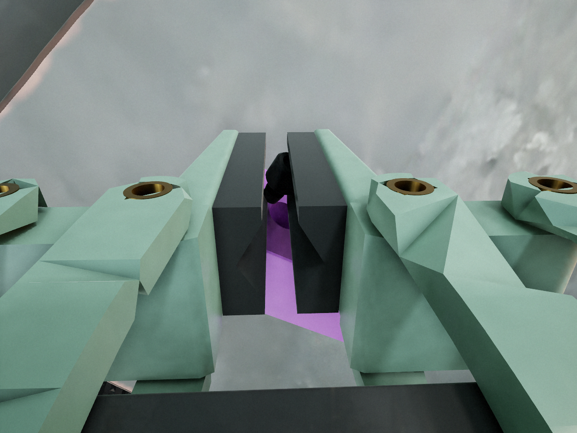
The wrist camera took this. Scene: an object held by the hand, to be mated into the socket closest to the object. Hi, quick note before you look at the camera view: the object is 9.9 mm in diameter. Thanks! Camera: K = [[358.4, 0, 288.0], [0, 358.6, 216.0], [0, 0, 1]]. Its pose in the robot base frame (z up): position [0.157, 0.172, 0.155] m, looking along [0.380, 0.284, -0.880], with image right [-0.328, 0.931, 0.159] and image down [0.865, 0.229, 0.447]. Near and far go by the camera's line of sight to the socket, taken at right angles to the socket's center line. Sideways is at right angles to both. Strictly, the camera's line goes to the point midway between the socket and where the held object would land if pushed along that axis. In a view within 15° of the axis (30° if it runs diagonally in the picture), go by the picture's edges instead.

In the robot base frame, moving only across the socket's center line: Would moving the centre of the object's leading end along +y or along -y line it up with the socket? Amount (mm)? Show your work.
Move right ≈ 6.8 mm, along [0.24, 0.91, 0.35]
Move to the far side ≈ 1.7 mm, along [-0.28, 0.41, -0.87]
y: 6.8 × 0.91 + 1.7 × 0.41 = 6.9 mm
=> 6.9 mm +y
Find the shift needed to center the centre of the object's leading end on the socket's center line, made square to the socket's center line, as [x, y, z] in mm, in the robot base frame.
[1.1, 6.8, 0.9]
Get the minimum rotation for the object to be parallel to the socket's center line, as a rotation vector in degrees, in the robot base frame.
[0, -1, 2]
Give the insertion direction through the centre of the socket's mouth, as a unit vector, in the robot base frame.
[0.93, -0.11, -0.35]
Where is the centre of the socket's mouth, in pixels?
(285, 215)
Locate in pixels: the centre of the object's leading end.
(269, 198)
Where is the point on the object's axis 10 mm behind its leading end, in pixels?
(286, 174)
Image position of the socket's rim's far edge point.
(291, 206)
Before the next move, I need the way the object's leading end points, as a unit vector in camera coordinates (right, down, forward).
[-0.49, 0.60, 0.63]
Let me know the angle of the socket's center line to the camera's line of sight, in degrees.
51
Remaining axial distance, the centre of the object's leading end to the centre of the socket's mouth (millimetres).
3.4 mm
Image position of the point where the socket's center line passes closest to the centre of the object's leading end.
(290, 208)
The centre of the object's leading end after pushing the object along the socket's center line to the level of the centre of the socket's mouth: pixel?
(264, 205)
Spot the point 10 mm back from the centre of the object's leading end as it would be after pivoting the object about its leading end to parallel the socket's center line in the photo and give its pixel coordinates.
(285, 174)
